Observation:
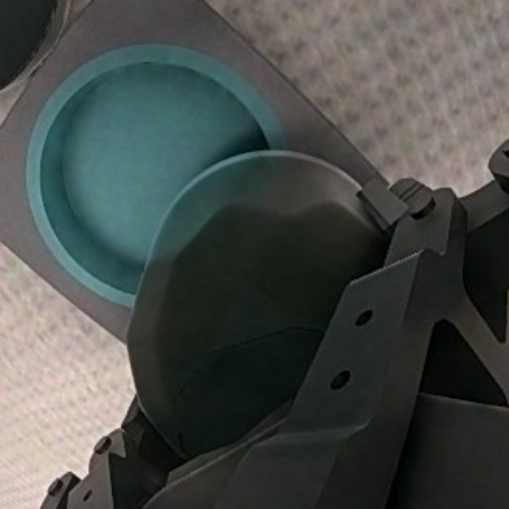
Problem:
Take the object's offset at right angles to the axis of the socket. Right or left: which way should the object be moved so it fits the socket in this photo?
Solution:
left
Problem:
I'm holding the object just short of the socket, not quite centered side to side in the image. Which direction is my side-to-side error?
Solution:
Rightward.
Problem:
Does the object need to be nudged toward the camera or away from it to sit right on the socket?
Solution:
Toward it
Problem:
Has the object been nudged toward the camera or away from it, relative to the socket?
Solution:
Away from it
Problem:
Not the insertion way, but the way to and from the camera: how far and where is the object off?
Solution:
14.9 mm too far from the camera
